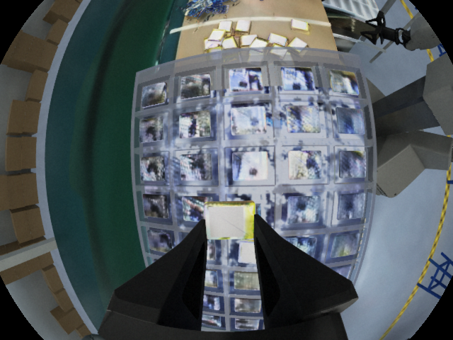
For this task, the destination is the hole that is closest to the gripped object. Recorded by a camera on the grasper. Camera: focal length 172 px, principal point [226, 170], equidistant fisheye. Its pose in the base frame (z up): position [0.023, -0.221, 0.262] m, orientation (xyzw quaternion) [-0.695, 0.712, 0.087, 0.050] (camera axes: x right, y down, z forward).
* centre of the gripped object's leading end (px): [229, 219]
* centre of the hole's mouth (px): [250, 212]
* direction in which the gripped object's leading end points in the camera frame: [0.02, -0.14, 0.99]
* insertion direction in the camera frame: [0.19, -0.05, 0.98]
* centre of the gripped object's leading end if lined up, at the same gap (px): [246, 232]
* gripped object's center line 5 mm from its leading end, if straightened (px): [228, 221]
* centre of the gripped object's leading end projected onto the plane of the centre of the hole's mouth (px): [238, 202]

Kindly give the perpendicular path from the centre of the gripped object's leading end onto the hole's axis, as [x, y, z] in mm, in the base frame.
[-9.4, -10.9, 0.0]

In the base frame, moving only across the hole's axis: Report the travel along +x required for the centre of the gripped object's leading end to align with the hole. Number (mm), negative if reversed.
-9.4

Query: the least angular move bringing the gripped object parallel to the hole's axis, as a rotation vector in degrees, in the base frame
[-10, 5, 0]

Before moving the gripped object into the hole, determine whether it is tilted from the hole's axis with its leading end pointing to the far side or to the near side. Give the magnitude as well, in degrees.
near side, 2.1°

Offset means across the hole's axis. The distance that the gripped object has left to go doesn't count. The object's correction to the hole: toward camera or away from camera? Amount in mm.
Away from camera, 5.4 mm.

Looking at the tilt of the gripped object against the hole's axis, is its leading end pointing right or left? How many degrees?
left, 11.1°

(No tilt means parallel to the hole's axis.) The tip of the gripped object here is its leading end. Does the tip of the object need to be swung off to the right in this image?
Yes.
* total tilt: 11.3°
